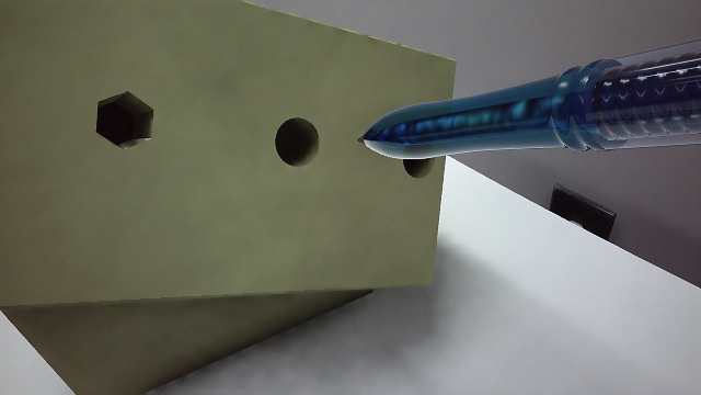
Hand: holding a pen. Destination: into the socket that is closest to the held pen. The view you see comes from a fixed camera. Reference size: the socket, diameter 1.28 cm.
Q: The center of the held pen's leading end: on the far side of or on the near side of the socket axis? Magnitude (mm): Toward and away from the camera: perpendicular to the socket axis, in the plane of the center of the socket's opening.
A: 2 mm to the far side
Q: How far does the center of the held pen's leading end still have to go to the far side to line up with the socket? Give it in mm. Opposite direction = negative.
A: -2
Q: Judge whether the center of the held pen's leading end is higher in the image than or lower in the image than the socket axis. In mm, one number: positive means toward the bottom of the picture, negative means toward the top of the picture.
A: 0
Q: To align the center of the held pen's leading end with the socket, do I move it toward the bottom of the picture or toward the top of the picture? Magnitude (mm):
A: 0 mm
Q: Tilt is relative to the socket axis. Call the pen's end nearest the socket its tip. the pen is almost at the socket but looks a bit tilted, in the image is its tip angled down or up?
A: its tip is angled down.
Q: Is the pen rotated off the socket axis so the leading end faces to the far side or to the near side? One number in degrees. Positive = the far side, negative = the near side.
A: +1
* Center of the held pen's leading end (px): [358, 140]
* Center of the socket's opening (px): [297, 142]
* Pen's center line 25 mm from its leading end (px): [433, 129]
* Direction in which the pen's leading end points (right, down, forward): [-0.50, -0.03, 0.86]
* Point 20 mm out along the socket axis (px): [335, 142]
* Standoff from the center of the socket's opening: 27 mm
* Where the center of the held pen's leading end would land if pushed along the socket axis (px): [303, 140]
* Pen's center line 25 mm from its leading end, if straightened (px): [435, 139]
